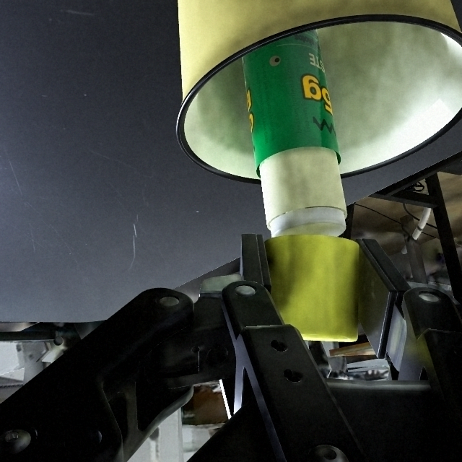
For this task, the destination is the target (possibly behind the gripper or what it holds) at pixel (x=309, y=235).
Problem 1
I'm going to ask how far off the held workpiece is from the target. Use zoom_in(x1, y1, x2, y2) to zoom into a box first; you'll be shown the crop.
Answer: zoom_in(210, 210, 380, 380)
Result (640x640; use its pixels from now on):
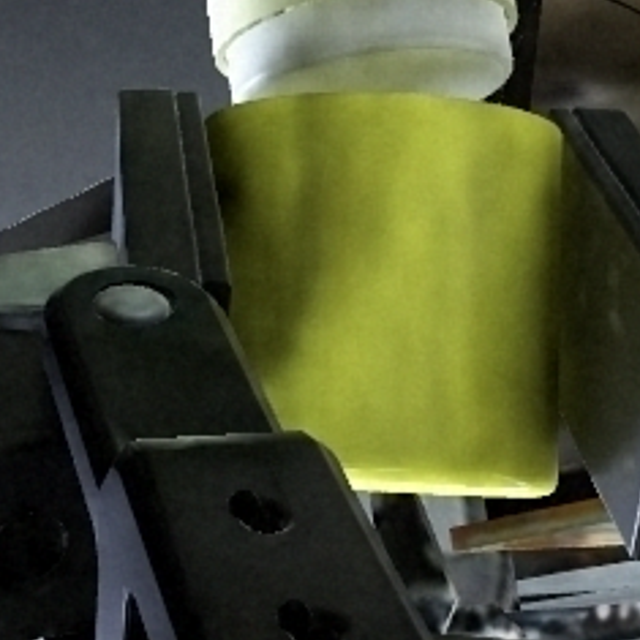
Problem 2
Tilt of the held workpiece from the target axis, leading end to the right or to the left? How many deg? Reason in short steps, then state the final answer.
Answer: Leading end at x=380, y=130
20 mm back along its center line: x=373, y=366
If it were straight, that would be at x=415, y=362
The difference has a component of 41.8 px to the left
At about 12.23 px/mm, that's 41.8 / 12.23 = 3.4 mm
Its back end leans asin(3.4 / 20) = 10° that way, so its leading end points to the right
So: right, 10°
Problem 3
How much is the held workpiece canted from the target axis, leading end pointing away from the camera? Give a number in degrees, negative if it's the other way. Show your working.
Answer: If it were straight, the held workpiece would be seen about 74° from end-on
It's seen about 78° from end-on
Its back end leans 78 - 74 = 4° further from the camera, so its leading end points nearer to the camera
So: -4
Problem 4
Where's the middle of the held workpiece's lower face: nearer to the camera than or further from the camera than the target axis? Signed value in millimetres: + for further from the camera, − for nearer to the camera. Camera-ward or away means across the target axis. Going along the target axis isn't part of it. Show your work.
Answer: Leading end at x=380, y=130, target at x=373, y=94
Gap along the axis ≈ 4.8 mm
Pushed straight on, it lands at x=372, y=78
Its miss has a component of 16.6 px nearer to the camera
Scale that way ≈ 3.44 px/mm
Offset = 16.6 / 3.44 = 4.8 mm
So: -4.8
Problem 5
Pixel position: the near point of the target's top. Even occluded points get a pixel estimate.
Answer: x=366, y=50
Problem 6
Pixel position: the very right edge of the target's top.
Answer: x=516, y=73
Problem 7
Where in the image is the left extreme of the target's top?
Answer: x=233, y=115
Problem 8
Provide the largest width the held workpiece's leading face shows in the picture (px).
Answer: 358 px
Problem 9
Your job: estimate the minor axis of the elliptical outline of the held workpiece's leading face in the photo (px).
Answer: 73 px
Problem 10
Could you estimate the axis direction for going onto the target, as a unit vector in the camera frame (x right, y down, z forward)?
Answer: [-0.09, -0.94, 0.32]
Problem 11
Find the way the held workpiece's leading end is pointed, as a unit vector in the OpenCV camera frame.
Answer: [0.06, -0.97, 0.22]
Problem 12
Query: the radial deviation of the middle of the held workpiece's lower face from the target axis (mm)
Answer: 4.8 mm
